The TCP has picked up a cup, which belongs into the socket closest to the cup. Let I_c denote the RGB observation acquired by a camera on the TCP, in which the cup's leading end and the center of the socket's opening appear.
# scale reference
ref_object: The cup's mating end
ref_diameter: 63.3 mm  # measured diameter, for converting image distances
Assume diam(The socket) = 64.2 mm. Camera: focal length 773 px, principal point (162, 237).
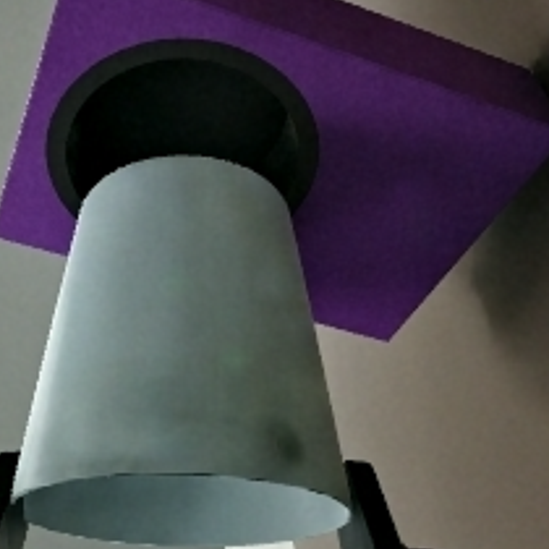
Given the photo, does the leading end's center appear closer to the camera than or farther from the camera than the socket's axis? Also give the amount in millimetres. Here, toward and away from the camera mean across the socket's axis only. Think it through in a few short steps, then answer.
Leading end at (185, 209), socket at (181, 162)
Gap along the axis ≈ 6.8 mm
Pushed straight in, it lands at (185, 194)
Its miss has a component of 31.7 px farther from the camera
Scale that way ≈ 2.81 px/mm
Offset = 31.7 / 2.81 = 11.3 mm
=> 11.3 mm farther
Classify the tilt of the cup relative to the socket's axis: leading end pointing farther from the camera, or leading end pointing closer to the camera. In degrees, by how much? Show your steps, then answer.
If it were straight, the cup would be seen about 40° from end-on
It's seen about 57° from end-on
Its rear end leans 57 - 40 = 17° farther from the camera, so its leading end points closer to the camera
=> 17 deg closer
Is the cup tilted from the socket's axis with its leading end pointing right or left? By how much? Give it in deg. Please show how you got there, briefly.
Leading end at (185, 209)
50 mm back along its center line: (182, 378)
If it were straight, that would be at (185, 348)
The difference has a component of 3.7 px left
At about 4.18 px/mm, that's 3.7 / 4.18 = 0.9 mm
Its rear end leans asin(0.9 / 50) = 1° that way, so its leading end points right
=> 1 deg right
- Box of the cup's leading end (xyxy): [90, 151, 280, 256]
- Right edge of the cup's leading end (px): (280, 210)
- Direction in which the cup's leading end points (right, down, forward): [0.03, -0.85, 0.52]
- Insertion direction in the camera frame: [0.02, -0.67, 0.74]
